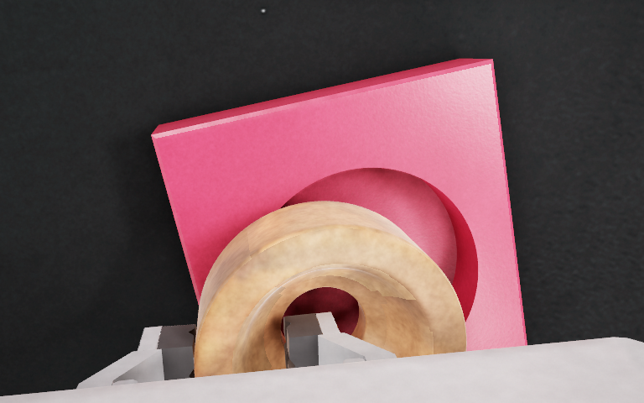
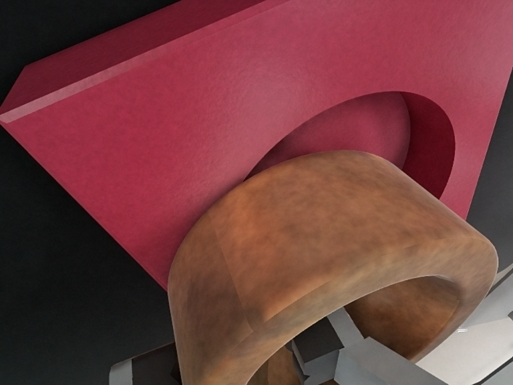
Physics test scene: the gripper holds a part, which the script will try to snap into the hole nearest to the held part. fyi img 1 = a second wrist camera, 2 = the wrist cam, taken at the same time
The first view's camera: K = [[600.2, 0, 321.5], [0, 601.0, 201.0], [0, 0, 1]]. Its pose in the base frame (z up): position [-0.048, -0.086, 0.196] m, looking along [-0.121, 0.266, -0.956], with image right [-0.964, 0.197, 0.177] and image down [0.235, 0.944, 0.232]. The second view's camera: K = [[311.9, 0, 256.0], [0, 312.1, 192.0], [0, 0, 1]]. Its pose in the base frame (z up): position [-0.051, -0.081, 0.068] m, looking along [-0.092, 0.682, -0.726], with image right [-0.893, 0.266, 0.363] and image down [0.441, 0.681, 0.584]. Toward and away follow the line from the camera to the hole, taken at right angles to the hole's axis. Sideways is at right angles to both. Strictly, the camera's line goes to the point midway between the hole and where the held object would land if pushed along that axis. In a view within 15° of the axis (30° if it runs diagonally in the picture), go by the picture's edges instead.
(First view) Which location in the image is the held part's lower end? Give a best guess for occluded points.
(319, 314)

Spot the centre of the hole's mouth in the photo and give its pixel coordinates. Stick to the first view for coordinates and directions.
(366, 284)

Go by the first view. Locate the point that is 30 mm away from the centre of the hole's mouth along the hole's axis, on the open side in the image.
(392, 323)

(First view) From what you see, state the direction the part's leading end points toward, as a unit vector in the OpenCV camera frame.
[-0.16, -0.23, 0.96]

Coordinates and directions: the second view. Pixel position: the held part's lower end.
(297, 259)

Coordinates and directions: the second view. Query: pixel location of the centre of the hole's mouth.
(344, 220)

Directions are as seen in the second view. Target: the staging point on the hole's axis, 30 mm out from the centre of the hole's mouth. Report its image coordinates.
(417, 304)

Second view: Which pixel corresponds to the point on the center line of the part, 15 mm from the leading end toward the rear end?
(321, 300)

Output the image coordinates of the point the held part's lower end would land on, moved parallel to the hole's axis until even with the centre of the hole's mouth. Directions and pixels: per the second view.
(296, 257)

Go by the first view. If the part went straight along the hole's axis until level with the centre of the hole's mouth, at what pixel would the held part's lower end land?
(318, 313)

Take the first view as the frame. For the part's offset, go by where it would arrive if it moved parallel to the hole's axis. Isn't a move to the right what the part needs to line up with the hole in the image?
Yes

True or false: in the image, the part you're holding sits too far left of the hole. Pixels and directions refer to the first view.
True

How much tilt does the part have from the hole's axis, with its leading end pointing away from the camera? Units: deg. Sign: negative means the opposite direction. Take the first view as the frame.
1

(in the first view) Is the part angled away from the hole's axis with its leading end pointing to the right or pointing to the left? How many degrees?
right, 1°

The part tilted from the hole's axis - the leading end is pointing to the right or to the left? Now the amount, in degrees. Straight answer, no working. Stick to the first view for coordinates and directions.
right, 1°

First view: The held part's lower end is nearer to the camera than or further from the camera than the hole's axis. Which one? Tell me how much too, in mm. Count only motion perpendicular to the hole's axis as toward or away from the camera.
further, 0.8 mm

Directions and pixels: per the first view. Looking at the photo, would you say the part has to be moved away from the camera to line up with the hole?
No

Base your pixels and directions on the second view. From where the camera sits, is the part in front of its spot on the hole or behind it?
behind

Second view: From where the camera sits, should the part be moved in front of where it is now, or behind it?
in front
